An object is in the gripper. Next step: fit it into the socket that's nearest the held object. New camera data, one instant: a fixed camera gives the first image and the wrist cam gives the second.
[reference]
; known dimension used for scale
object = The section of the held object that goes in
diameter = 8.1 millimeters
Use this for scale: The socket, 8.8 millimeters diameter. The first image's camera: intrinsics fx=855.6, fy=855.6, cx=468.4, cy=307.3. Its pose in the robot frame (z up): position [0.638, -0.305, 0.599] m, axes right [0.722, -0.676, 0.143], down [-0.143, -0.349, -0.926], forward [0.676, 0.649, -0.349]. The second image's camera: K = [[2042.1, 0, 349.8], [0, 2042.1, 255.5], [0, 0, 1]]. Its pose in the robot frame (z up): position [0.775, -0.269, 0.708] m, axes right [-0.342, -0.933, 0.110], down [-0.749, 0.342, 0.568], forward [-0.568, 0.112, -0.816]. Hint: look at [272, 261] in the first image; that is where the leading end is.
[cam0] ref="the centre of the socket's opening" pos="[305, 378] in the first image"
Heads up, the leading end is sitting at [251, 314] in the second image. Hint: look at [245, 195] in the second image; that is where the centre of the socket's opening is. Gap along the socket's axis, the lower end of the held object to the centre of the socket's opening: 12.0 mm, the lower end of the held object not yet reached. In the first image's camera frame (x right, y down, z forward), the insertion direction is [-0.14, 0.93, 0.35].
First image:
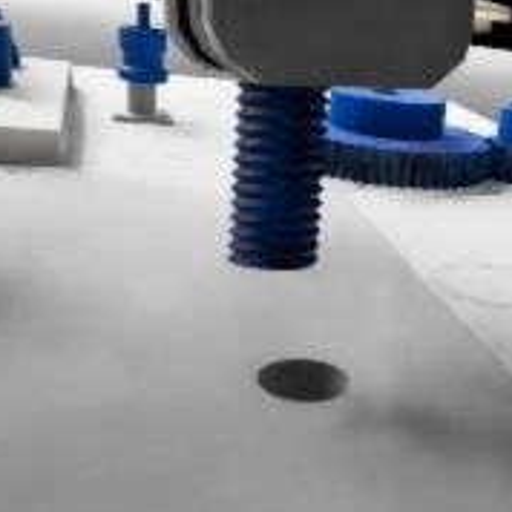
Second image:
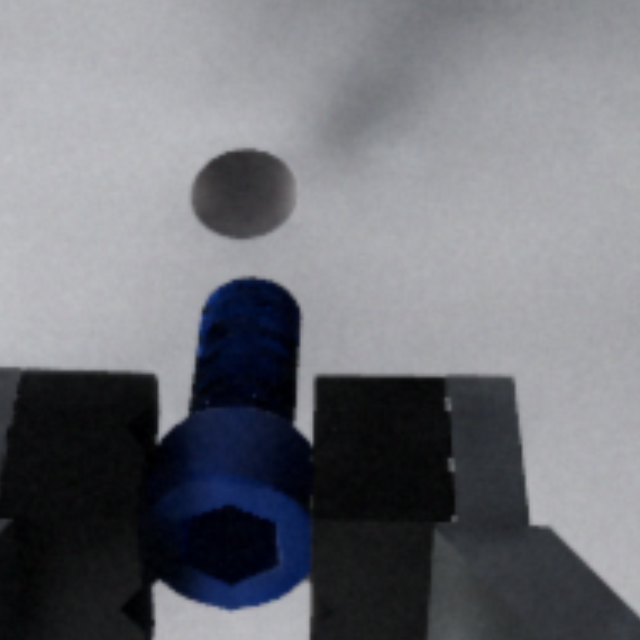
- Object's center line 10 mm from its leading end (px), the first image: [279, 151]
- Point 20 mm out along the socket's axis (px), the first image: [322, 179]
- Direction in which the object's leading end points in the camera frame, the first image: [-0.12, 0.97, 0.23]
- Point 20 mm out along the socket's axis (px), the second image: [262, 335]
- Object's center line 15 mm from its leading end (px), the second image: [240, 427]
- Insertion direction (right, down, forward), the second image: [-0.11, -0.57, 0.82]
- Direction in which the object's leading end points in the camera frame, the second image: [0.01, -0.55, 0.83]
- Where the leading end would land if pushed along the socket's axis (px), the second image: [241, 232]
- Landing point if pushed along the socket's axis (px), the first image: [265, 378]

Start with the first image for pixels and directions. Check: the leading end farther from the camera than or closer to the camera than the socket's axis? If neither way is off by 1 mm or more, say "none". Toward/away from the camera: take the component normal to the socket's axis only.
none

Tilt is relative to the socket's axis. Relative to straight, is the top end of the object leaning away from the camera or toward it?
It leans 7 degrees away from the camera.

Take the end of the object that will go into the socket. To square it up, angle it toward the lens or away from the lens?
Away from the lens
